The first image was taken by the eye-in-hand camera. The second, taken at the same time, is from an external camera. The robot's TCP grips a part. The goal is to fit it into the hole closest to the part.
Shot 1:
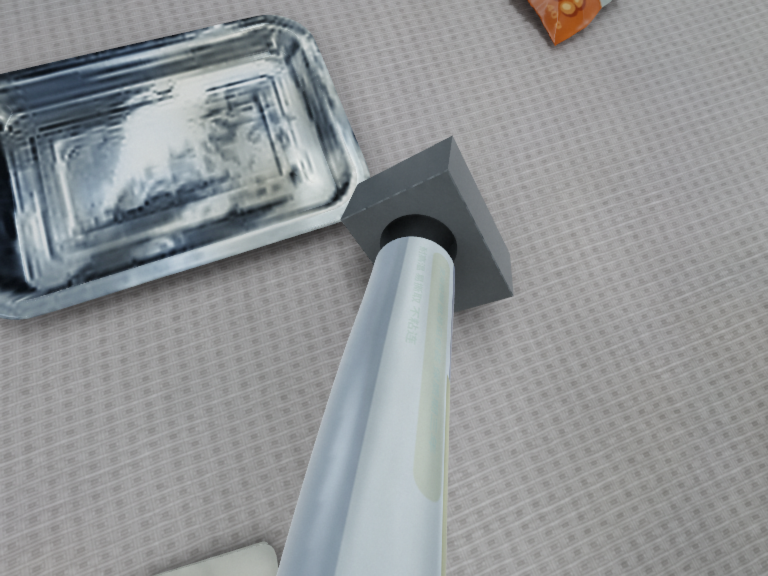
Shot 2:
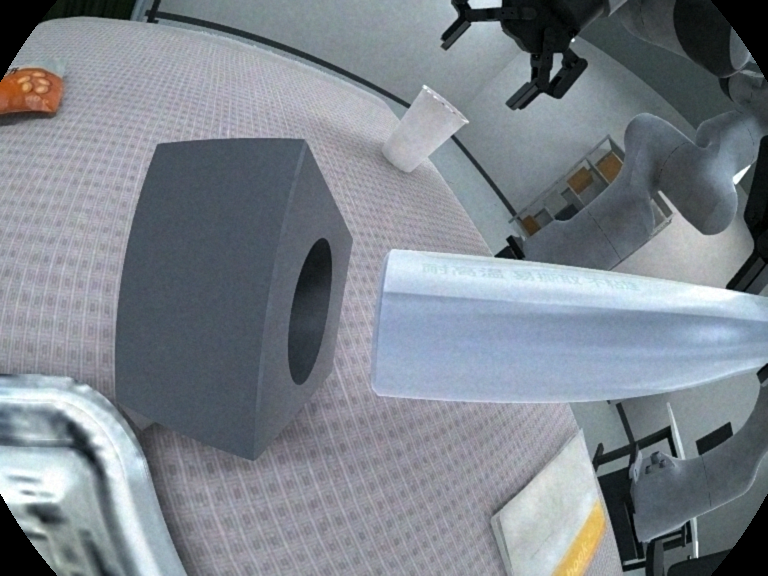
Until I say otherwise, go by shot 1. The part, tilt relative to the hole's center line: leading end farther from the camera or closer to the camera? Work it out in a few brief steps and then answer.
If it were straight, the part would be seen about 40° from end-on
It's seen about 34° from end-on
Its rear end leans 40 - 34 = 6° closer to the camera, so its leading end points farther from the camera
Answer: Farther
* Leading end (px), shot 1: (414, 269)
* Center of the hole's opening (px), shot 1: (418, 247)
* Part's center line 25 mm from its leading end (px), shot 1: (409, 302)
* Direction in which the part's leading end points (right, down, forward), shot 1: [0.15, -0.59, 0.79]
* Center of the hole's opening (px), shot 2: (313, 311)
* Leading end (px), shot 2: (380, 321)
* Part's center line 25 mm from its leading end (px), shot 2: (474, 328)
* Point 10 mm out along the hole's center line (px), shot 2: (350, 317)
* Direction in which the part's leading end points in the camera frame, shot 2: [-0.99, -0.07, 0.08]
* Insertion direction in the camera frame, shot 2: [-0.99, -0.16, 0.02]
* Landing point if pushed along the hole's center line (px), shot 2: (314, 310)
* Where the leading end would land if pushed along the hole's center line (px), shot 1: (418, 247)
